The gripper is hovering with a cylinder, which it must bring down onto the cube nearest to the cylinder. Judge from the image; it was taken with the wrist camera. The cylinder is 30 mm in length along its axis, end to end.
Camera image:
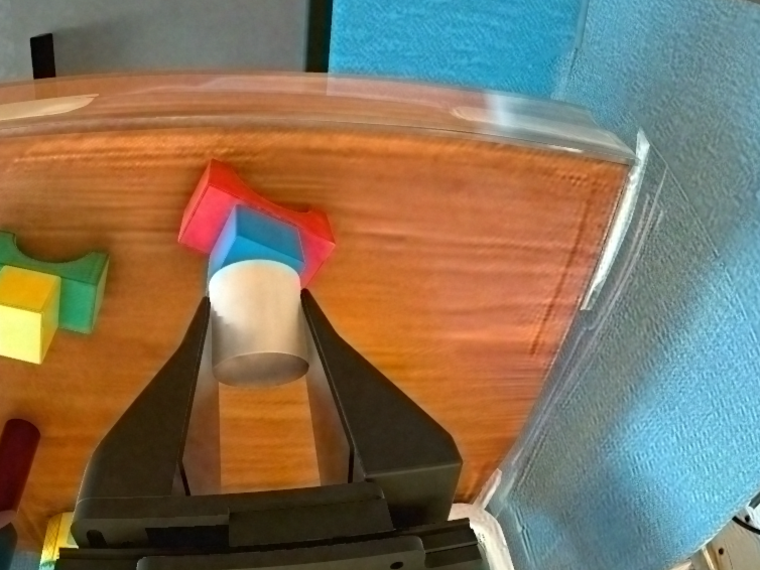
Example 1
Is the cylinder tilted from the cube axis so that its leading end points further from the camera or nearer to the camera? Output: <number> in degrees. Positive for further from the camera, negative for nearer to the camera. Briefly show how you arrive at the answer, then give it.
If it were straight, the cylinder would be seen about 33° from end-on
It's seen about 59° from end-on
Its rear end leans 59 - 33 = 26° further from the camera, so its leading end points nearer to the camera
Answer: -26
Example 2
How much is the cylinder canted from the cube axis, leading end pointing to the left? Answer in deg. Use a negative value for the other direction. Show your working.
Leading end at (254,283)
20 mm back along its center line: (258,341)
If it were straight, that would be at (256,321)
The difference has a component of 1.9 px to the right
At about 3.44 px/mm, that's 1.9 / 3.44 = 0.6 mm
Its rear end leans asin(0.6 / 20) = 2° that way, so its leading end points to the left
Answer: +2
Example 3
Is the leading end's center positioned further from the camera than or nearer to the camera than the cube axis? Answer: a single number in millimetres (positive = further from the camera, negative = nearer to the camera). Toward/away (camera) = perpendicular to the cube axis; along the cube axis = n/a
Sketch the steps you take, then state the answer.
Leading end at (254,283), cube at (255,280)
Gap along the axis ≈ 27.5 mm
Pushed straight on, it lands at (252,242)
Its miss has a component of 38.2 px nearer to the camera
Scale that way ≈ 2.34 px/mm
Offset = 38.2 / 2.34 = 16.3 mm
Answer: -16.3
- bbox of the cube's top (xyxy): [204, 234, 307, 321]
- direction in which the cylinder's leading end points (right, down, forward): [-0.07, -0.90, 0.43]
